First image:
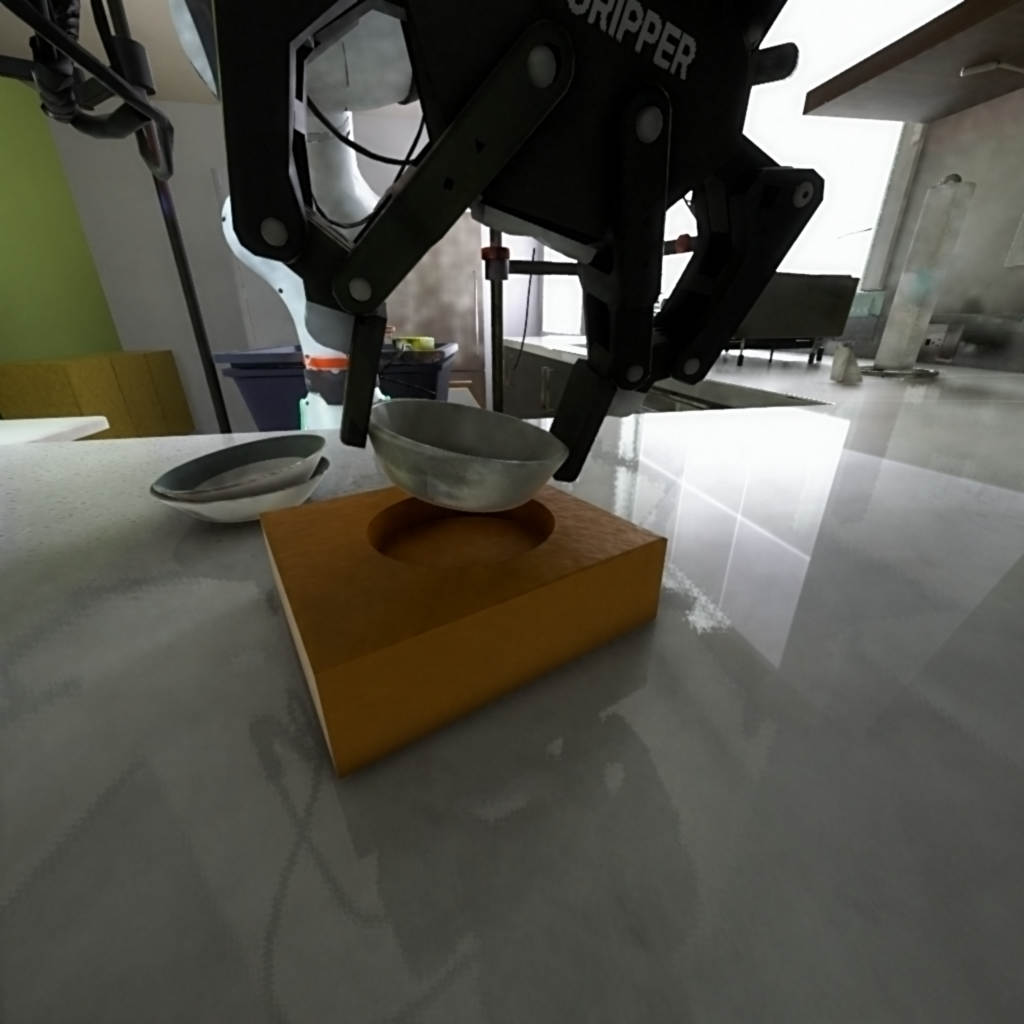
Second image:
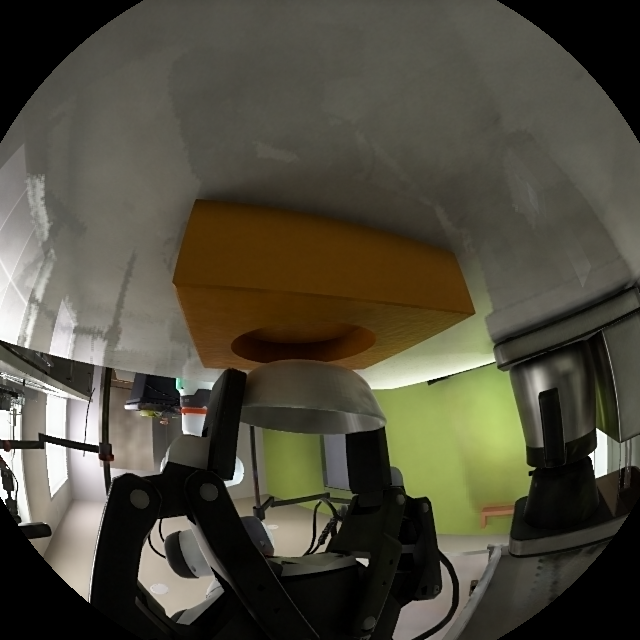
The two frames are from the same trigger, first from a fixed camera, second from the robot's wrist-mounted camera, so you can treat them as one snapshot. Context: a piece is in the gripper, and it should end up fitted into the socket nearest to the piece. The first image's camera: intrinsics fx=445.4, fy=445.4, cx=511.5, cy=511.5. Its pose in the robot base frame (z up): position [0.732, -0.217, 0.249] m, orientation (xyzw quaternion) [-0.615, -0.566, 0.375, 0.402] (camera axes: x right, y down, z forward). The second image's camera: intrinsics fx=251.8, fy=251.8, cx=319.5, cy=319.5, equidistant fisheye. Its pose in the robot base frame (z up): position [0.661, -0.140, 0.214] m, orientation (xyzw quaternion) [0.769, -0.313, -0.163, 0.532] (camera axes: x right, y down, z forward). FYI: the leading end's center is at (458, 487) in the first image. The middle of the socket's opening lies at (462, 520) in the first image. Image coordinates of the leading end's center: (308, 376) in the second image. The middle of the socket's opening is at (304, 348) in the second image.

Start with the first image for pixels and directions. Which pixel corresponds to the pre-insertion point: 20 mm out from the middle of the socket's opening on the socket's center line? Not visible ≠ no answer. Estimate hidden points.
(459, 468)
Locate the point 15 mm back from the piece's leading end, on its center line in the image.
(465, 446)
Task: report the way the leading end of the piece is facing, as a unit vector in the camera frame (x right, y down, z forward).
[-0.22, 0.89, 0.39]
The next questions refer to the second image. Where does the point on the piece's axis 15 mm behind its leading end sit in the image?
(305, 408)
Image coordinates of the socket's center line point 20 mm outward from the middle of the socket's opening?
(306, 391)
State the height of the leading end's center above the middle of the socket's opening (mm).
13.3
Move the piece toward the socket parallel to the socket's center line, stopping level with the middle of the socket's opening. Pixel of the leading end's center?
(306, 348)
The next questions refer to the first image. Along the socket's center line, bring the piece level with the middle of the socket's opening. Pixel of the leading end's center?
(460, 521)
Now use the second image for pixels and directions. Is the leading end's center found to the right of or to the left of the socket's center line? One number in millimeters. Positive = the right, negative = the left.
0.9
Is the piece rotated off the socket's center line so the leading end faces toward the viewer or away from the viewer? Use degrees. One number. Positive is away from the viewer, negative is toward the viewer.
10
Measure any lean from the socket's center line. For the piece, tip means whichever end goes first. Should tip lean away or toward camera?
toward
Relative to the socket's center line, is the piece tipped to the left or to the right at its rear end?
left
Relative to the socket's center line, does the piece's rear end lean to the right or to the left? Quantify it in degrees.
8° left
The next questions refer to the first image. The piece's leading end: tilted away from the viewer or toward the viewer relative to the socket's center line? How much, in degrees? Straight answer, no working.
2° away
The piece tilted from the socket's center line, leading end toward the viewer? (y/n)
no
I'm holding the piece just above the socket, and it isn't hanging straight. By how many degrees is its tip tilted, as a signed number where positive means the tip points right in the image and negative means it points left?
-13°
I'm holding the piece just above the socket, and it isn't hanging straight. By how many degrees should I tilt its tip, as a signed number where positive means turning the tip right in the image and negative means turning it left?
13°
